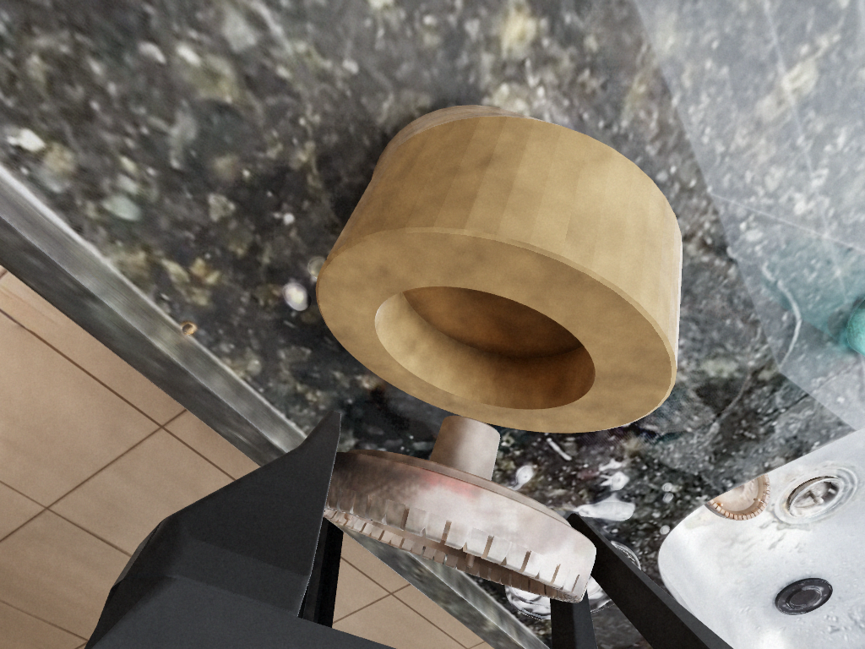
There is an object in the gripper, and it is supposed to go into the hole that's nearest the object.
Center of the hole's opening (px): [478, 357]
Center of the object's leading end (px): [471, 427]
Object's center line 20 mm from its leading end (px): [454, 489]
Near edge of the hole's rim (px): [495, 294]
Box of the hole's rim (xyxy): [374, 286, 594, 409]
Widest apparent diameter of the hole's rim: 228 px
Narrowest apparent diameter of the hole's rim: 108 px
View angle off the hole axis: 62°
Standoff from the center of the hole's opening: 20.6 mm
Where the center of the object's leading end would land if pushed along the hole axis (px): [487, 372]
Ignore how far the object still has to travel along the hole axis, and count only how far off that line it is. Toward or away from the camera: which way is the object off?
Away from the camera
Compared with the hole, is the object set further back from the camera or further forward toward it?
Further back
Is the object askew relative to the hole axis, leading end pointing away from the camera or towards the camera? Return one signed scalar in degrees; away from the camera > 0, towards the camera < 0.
-1
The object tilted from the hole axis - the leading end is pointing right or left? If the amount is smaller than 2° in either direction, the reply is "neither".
neither
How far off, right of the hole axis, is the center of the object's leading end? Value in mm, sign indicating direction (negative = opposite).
4.3
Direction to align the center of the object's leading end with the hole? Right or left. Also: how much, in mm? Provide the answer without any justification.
4.3 mm left
